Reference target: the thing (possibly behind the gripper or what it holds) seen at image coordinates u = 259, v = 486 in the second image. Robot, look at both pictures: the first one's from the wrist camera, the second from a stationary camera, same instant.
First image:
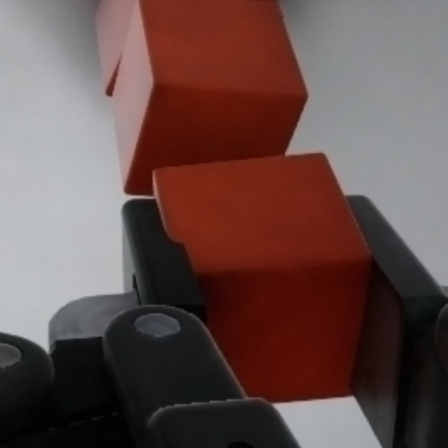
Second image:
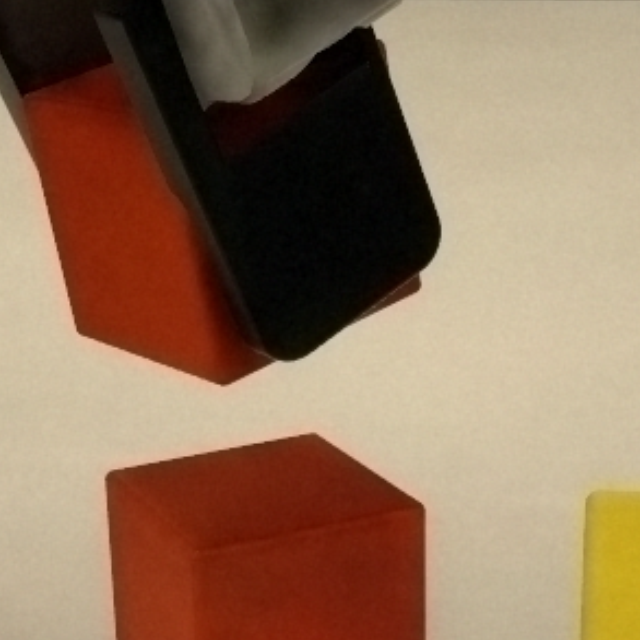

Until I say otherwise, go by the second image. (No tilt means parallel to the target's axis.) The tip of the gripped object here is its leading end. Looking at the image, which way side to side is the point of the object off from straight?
Right
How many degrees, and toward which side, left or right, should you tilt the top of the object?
8 degrees, right
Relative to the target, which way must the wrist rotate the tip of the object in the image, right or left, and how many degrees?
Left, 8 degrees
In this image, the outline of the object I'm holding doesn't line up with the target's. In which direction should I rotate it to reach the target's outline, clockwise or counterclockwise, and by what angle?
Clockwise, 13°.
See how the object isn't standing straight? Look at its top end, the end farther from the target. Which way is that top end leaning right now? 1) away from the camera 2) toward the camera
2
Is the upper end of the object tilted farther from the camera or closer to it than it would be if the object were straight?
closer
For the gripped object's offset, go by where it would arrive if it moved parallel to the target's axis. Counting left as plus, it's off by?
0.7 mm
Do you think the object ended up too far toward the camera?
No
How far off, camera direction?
0.7 mm too far from the camera.
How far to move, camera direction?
0.7 mm toward the camera.
